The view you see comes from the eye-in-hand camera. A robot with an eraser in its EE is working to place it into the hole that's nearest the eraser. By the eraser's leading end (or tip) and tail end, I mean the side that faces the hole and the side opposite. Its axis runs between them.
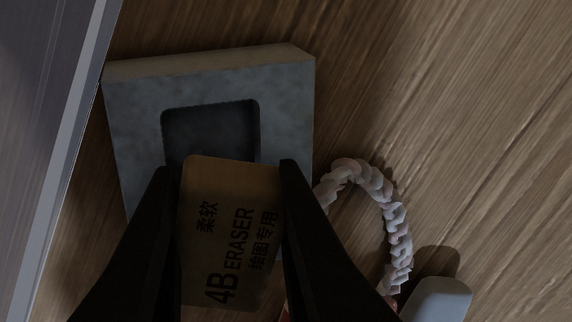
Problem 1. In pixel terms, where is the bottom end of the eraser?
(224, 221)
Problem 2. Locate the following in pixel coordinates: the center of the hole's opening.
(215, 174)
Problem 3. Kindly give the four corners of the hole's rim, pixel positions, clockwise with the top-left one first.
(158, 109), (259, 97), (262, 229), (176, 242)
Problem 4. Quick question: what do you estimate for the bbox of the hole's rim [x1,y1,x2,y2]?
[158, 97, 262, 242]
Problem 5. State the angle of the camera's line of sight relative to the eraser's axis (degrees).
39°
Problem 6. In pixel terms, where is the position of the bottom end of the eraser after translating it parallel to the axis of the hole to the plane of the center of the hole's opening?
(217, 199)
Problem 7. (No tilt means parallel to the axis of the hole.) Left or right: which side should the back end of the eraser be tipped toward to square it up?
Right
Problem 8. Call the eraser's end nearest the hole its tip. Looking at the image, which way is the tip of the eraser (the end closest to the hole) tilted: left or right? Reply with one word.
right
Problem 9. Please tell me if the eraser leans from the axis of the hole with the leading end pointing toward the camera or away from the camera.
toward
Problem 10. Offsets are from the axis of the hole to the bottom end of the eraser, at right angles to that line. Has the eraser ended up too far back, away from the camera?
Yes
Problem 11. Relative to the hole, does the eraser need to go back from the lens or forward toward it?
Forward toward the lens, 7.6 mm.
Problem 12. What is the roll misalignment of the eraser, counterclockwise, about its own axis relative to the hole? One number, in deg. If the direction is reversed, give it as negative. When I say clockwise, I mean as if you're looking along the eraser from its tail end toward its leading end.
-12
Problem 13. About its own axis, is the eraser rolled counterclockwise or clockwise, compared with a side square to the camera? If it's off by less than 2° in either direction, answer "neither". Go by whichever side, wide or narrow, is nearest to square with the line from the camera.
clockwise
